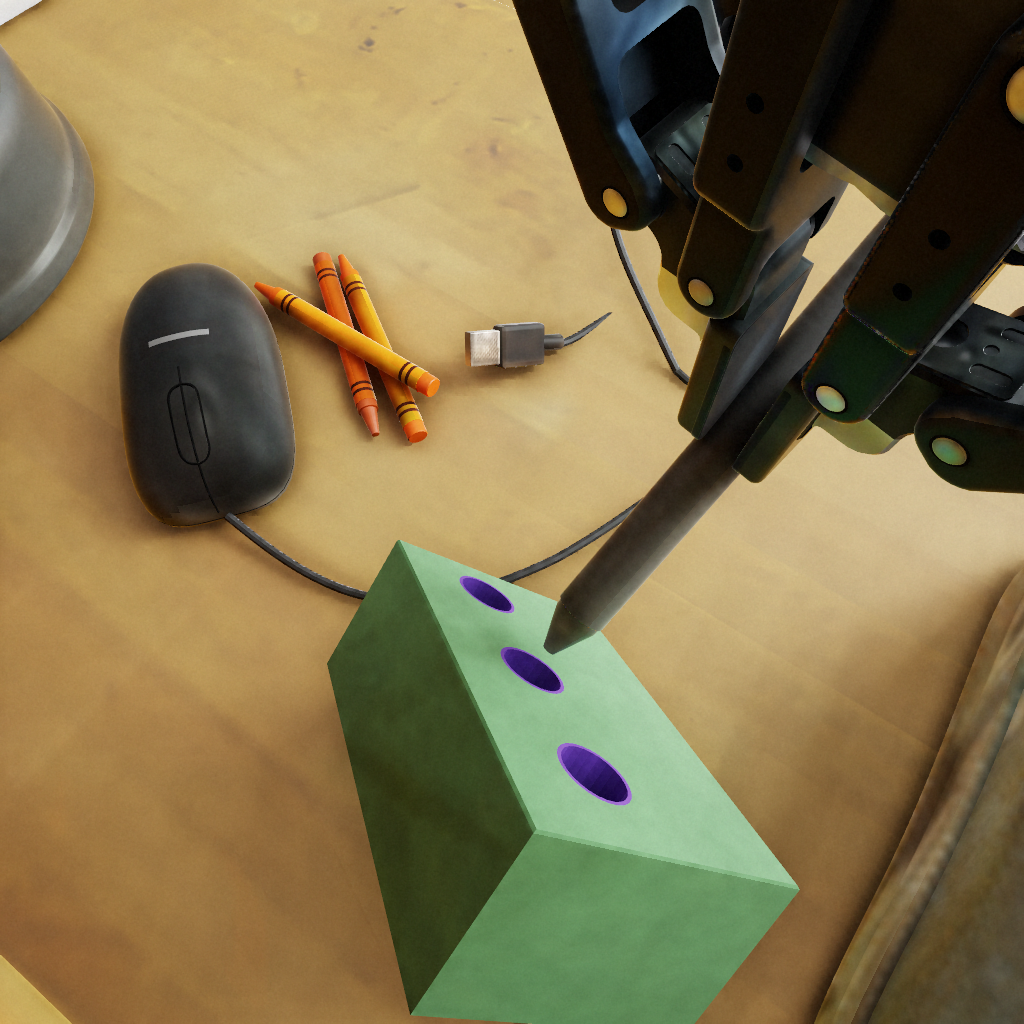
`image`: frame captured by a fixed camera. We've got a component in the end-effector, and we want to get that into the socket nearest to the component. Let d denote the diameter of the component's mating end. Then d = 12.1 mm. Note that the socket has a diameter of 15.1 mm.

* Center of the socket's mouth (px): [532, 669]
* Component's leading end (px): [547, 651]
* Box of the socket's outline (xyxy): [503, 649, 560, 691]
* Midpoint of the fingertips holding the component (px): [745, 421]
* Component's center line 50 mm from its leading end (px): [692, 484]
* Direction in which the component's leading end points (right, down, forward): [-0.61, 0.75, 0.26]
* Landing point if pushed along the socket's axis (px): [534, 670]
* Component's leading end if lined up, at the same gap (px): [544, 650]

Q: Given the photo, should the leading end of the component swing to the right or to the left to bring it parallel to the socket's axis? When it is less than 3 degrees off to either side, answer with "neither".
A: Right

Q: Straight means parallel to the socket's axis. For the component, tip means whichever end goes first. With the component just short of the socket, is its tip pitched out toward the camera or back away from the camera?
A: Back away from the camera
